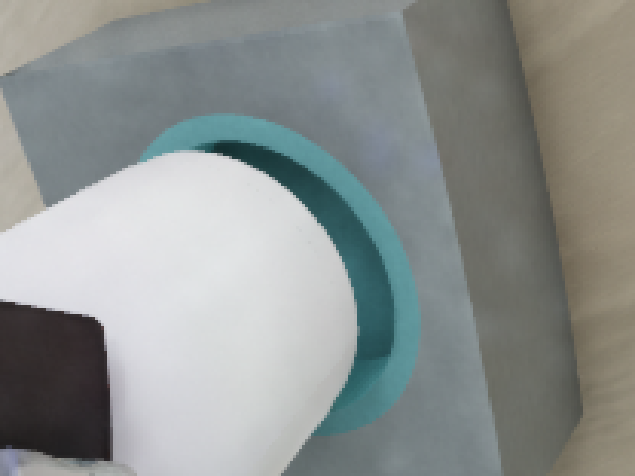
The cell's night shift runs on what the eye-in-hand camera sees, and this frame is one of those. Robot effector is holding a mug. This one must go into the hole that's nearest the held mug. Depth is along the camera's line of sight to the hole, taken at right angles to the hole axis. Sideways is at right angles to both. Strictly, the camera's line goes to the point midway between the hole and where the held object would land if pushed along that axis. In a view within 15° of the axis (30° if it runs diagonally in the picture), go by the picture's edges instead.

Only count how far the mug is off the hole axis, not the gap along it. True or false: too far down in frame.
False
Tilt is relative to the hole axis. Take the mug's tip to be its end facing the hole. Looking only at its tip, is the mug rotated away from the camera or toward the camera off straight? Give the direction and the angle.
Away from the camera, 5°
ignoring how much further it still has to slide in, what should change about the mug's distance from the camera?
make it farther
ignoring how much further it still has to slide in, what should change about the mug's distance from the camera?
make it farther
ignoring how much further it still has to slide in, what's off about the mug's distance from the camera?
it's too close
